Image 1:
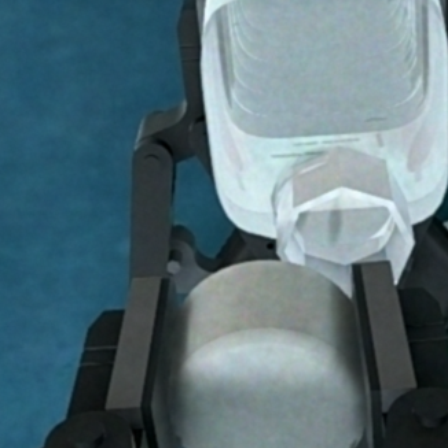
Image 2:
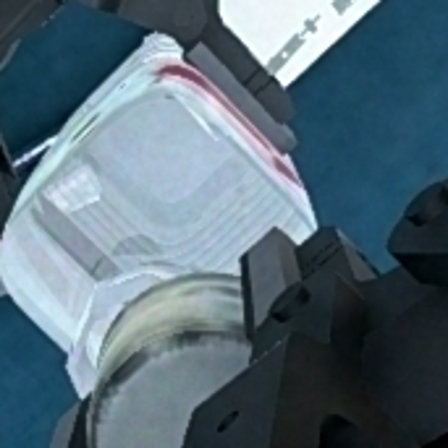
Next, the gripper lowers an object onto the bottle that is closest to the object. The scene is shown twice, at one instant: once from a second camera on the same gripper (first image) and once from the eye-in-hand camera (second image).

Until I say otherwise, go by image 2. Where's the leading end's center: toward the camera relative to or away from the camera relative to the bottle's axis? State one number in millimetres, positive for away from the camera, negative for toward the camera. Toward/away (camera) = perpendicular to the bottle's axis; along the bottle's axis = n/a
-10

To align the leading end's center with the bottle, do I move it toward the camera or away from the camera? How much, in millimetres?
Away, 10 mm

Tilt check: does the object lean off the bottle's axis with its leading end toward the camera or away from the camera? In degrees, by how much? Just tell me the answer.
Toward, 1°
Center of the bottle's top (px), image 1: (345, 248)
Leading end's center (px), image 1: (267, 339)
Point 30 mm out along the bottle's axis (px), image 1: (352, 339)
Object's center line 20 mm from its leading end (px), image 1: (267, 414)
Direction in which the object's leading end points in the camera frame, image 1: [-0.01, -0.52, 0.86]
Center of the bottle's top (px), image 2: (143, 368)
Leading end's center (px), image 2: (208, 377)
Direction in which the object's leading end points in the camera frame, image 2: [0.03, -0.33, 0.94]
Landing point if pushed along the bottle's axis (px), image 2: (206, 313)
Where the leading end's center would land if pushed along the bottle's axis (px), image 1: (270, 252)
